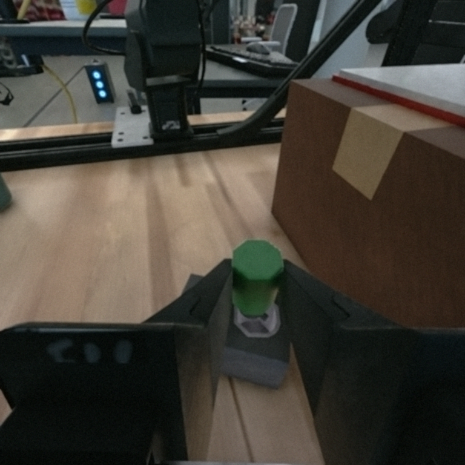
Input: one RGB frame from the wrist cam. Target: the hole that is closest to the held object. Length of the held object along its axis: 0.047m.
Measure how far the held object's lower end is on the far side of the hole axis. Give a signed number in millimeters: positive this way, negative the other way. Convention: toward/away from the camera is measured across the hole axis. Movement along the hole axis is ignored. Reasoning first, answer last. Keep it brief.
Bottom at x=251, y=307, hole at x=256, y=314
Gap along the axis ≈ 3.3 mm
Pushed straight in, it lands at x=250, y=310
Its miss has a component of 2.4 px away from the camera
Scale that way ≈ 1.66 px/mm
Offset = 2.4 / 1.66 = 1.4 mm
Answer: 1.4
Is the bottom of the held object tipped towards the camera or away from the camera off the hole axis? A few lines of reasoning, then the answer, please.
If it were straight, the held object would be seen about 30° from end-on
It's seen about 24° from end-on
Its rear end leans 30 - 24 = 6° towards the camera, so its bottom points away from the camera
Answer: Away
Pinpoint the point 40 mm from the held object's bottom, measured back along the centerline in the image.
x=256, y=267
